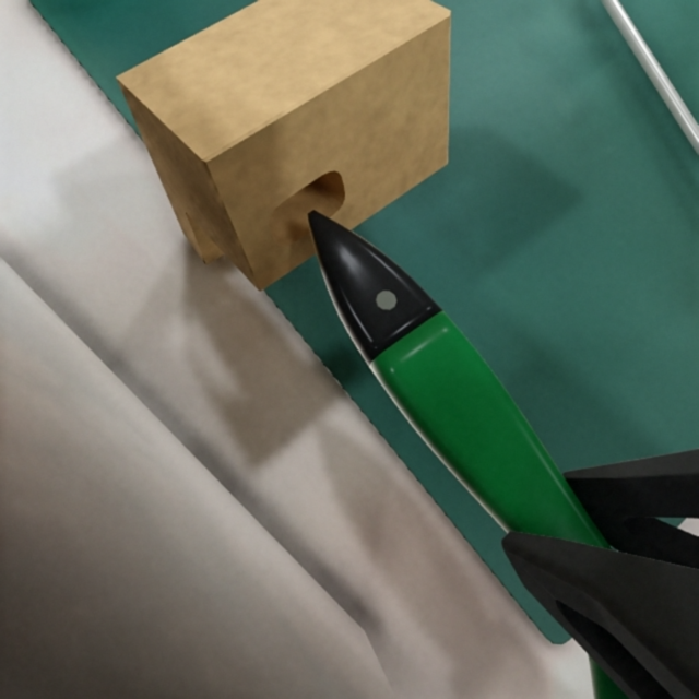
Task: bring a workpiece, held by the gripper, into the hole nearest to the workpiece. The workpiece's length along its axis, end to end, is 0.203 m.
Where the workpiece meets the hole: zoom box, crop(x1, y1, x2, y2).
crop(170, 70, 480, 380)
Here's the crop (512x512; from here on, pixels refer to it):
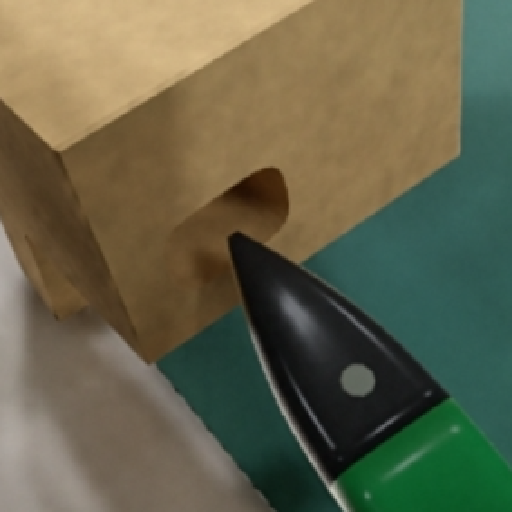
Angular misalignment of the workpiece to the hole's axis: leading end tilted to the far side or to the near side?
near side
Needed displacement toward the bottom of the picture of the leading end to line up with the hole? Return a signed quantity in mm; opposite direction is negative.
-0.5
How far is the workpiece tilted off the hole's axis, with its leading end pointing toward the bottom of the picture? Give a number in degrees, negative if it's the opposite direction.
-10.2
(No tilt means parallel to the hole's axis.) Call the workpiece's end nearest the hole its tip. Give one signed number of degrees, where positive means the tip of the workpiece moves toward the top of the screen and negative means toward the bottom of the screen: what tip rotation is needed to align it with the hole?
-10.2
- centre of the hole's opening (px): [228, 230]
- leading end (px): [232, 238]
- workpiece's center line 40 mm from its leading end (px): [400, 455]
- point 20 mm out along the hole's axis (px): [314, 305]
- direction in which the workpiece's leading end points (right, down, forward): [-0.59, -0.79, 0.17]
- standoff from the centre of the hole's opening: 1.4 mm
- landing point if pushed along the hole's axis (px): [226, 233]
